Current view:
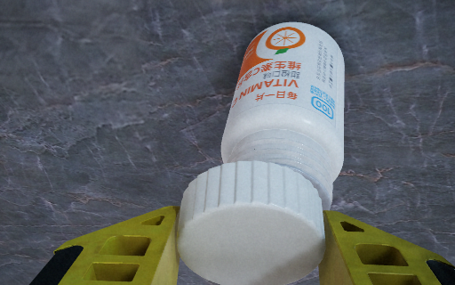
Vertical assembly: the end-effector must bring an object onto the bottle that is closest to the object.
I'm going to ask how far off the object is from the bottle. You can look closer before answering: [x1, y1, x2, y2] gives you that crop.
[110, 15, 380, 285]
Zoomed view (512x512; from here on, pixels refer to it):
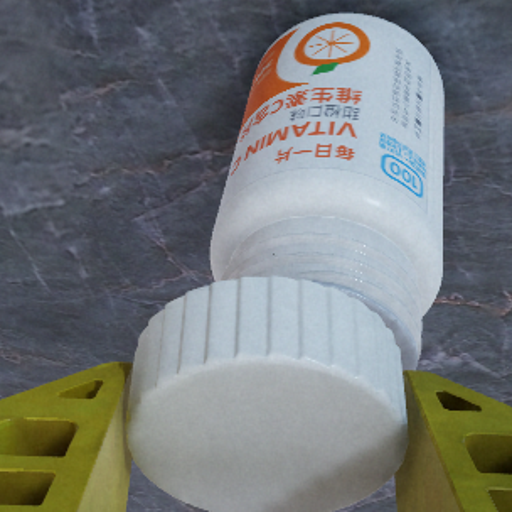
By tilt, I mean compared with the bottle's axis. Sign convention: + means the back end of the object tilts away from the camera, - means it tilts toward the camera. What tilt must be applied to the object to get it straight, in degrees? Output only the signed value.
+2
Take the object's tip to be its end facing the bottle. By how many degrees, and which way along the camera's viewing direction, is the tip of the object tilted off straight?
2° away from the camera
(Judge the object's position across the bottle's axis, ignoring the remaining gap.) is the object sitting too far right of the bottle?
no
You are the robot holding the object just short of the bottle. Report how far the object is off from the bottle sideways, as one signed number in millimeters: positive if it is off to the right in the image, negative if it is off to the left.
-7 mm
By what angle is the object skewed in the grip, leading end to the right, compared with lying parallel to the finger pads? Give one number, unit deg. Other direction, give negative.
0
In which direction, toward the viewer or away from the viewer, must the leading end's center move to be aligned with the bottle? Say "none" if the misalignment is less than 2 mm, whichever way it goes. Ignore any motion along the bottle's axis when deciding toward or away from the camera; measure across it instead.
away
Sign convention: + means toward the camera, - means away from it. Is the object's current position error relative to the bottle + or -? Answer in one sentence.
The error is +.
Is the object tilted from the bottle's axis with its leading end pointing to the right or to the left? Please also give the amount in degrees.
left, 7°
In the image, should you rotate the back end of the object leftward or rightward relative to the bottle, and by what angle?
Leftward, 7°
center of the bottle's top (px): (311,357)
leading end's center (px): (267,368)
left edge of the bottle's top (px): (208,340)
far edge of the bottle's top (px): (300,417)
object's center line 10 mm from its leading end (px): (266,421)
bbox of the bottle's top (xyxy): [210, 285, 418, 419]
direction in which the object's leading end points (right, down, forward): [0.05, -0.69, 0.73]
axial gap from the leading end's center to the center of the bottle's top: 11 mm
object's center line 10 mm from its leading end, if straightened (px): (257,421)
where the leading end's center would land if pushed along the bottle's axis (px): (276,315)
